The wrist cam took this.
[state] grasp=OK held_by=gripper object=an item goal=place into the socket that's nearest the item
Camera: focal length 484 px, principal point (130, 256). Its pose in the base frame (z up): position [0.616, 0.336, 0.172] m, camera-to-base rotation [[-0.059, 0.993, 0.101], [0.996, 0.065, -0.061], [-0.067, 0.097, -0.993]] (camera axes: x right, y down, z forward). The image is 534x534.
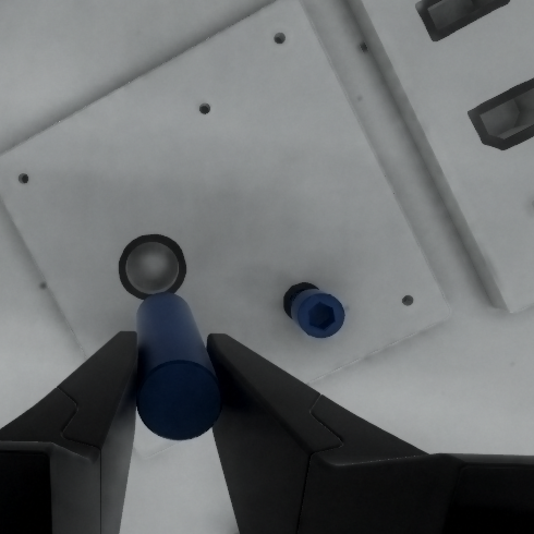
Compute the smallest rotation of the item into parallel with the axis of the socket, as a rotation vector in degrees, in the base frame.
[4, -4, 0]
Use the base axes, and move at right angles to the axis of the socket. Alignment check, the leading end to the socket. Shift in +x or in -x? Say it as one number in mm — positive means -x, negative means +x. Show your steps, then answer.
Move right ≈ -3.9 mm, along [-0.06, 1.00, 0.00]
Move down in the image ≈ -12.3 mm, along [1.00, 0.06, 0.00]
x: -3.9 × -0.06 + -12.3 × 1.0 = -12.1 mm
Final answer: 12.1
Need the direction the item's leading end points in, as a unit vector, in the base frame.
[-0.08, -0.06, -1.00]
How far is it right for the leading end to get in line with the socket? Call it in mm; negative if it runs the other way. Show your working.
Leading end at (164, 318), socket at (152, 268)
Gap along the axis ≈ 18.6 mm
Pushed straight in, it lands at (164, 306)
Its miss has a component of 12.1 px right
Scale that way ≈ 3.1 px/mm
Offset = 12.1 / 3.1 = 3.9 mm
Final answer: -3.9
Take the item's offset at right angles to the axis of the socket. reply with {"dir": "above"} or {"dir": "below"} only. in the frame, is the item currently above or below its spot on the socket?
{"dir": "below"}
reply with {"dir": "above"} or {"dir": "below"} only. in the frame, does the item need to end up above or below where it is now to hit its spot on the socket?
{"dir": "above"}
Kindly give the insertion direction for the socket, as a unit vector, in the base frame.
[0.00, 0.00, -1.00]
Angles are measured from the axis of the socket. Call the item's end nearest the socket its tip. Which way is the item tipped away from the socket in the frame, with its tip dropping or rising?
rising
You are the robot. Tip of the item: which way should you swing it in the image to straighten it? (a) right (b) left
a
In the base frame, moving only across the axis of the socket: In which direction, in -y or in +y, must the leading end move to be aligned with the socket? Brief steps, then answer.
Move right ≈ -3.9 mm, along [-0.06, 1.00, 0.00]
Move down in the image ≈ -12.3 mm, along [1.00, 0.06, 0.00]
y: -3.9 × 1.0 + -12.3 × 0.06 = -4.6 mm
Final answer: -y
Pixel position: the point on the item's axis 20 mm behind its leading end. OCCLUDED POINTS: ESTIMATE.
(168, 343)
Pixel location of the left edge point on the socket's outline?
(125, 268)
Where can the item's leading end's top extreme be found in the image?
(164, 291)
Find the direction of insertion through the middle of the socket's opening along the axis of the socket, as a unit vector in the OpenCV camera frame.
[0.07, -0.10, 0.99]
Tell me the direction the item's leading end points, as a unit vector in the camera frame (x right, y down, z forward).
[0.01, -0.18, 0.98]
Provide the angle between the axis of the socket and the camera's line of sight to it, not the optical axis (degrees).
7
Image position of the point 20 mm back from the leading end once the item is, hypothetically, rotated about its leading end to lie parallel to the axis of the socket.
(164, 337)
